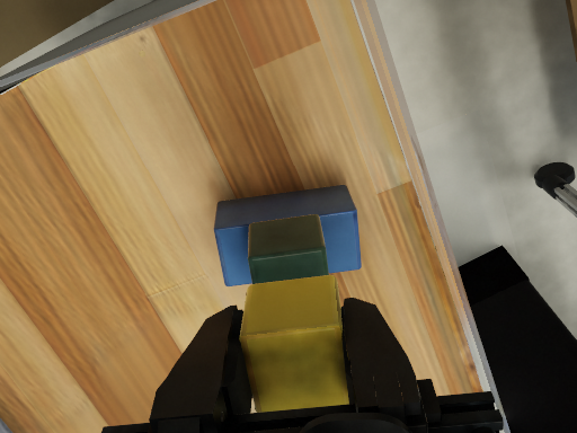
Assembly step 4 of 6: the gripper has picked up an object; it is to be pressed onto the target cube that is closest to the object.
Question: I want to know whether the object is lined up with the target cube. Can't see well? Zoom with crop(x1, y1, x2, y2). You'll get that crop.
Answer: crop(150, 193, 390, 433)
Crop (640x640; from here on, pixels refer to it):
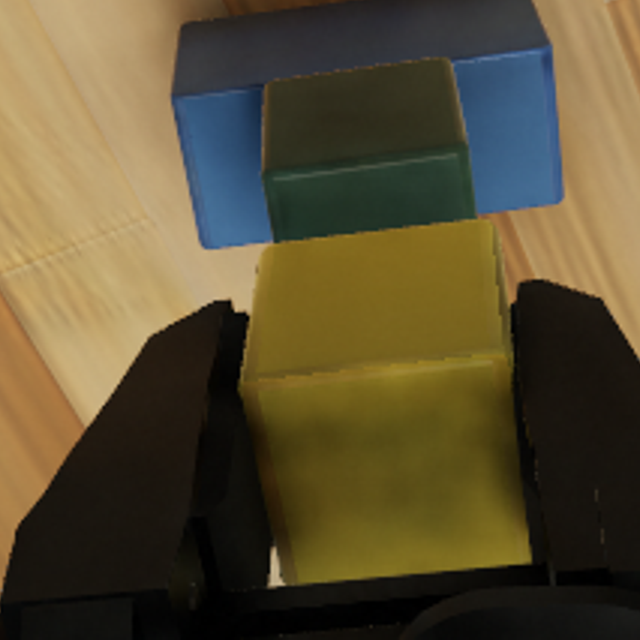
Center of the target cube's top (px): (378, 252)
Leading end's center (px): (393, 329)
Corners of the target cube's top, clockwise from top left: (259, 174), (468, 144), (490, 326), (293, 353)
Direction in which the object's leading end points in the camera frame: [0.02, -0.41, 0.91]
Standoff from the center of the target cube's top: 23.7 mm
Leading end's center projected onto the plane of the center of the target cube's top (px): (383, 231)
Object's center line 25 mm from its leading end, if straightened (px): (407, 459)
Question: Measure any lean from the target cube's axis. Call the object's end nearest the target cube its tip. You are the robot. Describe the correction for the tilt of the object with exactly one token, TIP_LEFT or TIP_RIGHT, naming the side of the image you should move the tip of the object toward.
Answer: TIP_LEFT
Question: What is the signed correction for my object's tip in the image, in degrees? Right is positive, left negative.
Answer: -3.8°
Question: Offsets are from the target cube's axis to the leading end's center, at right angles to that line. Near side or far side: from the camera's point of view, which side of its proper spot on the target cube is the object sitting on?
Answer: Near side
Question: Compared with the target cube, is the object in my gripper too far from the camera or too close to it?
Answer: It's too close to the camera.
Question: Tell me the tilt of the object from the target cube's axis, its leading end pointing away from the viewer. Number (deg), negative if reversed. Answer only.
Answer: 1.2
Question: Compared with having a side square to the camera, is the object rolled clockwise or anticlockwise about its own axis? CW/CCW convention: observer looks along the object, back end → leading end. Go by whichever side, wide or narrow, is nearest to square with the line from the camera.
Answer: Anticlockwise
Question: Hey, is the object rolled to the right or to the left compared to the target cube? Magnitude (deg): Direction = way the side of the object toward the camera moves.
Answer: Left, 1.0°
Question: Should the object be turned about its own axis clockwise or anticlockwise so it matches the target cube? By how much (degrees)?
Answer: Clockwise, 1.0°
